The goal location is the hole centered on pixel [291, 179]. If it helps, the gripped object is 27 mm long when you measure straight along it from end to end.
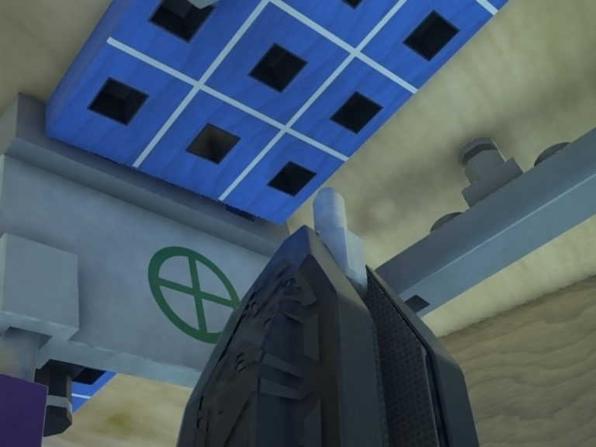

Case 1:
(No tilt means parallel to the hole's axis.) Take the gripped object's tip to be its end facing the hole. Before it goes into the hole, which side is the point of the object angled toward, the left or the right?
It's angled toward the right.
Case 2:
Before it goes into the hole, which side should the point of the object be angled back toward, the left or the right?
It should be angled back toward the left.
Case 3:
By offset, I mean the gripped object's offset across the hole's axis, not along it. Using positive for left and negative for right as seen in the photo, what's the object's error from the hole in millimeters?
-6.3 mm
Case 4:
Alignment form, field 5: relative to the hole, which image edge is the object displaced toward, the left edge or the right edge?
Right edge
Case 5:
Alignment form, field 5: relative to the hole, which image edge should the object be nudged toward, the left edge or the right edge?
Left edge
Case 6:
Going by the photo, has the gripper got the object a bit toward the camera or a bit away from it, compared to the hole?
A bit toward the camera, 7.8 mm.
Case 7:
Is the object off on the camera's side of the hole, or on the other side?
the camera's side
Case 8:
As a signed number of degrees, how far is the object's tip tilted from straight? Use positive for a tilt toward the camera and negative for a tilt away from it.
-9°
